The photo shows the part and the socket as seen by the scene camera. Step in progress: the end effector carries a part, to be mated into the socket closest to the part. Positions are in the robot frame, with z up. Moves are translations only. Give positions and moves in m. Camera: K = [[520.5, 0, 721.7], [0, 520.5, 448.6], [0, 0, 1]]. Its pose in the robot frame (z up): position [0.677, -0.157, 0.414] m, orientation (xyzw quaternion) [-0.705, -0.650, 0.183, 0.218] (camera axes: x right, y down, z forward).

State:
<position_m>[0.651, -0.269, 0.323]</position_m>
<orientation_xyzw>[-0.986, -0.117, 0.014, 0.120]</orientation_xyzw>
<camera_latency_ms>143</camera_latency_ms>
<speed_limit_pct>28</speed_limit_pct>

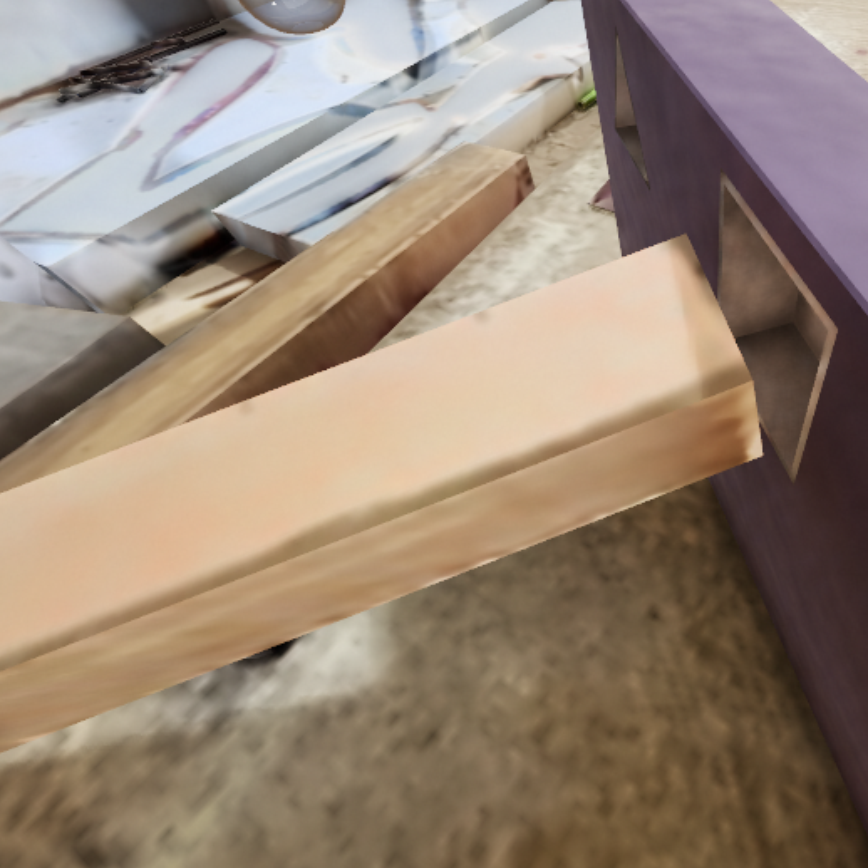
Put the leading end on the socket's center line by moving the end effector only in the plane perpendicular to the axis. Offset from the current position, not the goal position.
[0.001, 0.000, 0.003]
